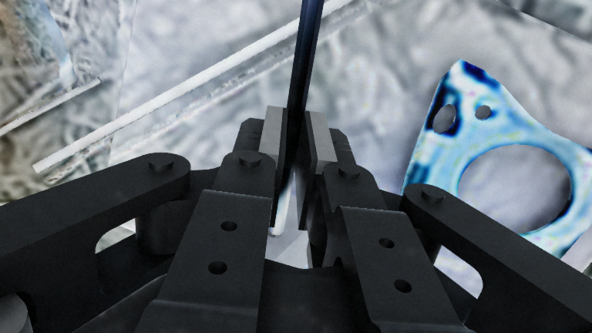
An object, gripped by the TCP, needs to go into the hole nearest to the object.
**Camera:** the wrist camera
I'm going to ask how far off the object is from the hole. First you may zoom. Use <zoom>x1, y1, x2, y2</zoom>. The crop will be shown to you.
<zoom>220, 170, 320, 270</zoom>
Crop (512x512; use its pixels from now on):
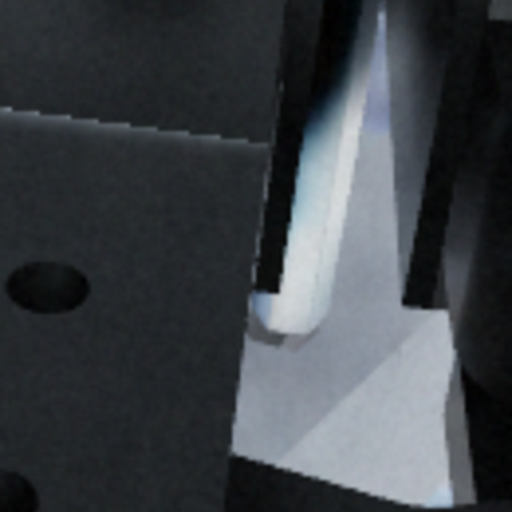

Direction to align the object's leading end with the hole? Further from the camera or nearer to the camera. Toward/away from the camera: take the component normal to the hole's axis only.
Further

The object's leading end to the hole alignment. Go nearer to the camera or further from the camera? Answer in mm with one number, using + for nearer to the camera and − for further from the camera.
-5.2

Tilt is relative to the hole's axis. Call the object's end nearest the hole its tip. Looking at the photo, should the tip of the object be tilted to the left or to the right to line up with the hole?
To the left.

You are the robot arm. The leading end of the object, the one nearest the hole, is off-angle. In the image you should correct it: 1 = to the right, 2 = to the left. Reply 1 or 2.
2

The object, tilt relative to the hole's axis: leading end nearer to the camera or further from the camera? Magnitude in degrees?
Further, 5°
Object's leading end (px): (289, 308)
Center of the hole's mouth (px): (275, 319)
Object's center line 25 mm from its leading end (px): (331, 44)
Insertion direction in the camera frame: [-0.31, 0.82, 0.48]
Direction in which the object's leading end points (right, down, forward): [-0.15, 0.83, 0.55]
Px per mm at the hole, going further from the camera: 7.9
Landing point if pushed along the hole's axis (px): (268, 362)
